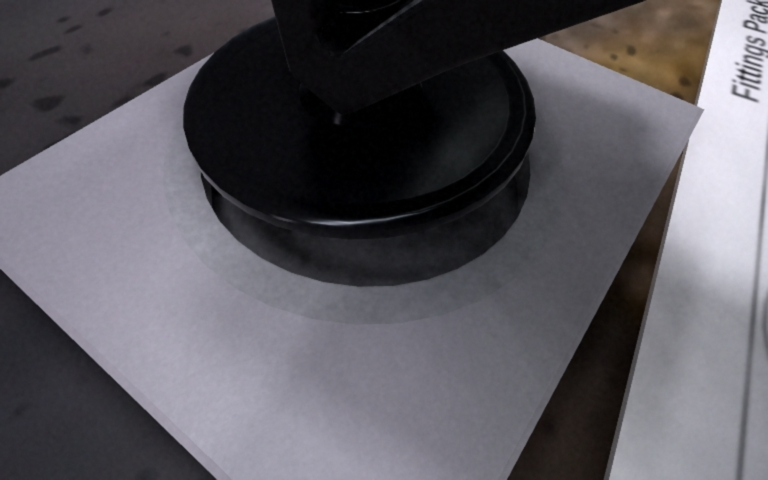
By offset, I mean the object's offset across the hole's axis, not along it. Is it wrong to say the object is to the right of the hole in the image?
Yes

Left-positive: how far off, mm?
1.8 mm

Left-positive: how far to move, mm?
-1.8 mm

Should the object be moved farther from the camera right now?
No

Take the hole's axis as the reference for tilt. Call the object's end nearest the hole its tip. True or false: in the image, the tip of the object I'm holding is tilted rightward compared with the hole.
True

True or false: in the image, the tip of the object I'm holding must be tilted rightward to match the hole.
False

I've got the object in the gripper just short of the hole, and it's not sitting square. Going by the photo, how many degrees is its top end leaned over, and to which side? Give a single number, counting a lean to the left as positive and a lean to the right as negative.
2°
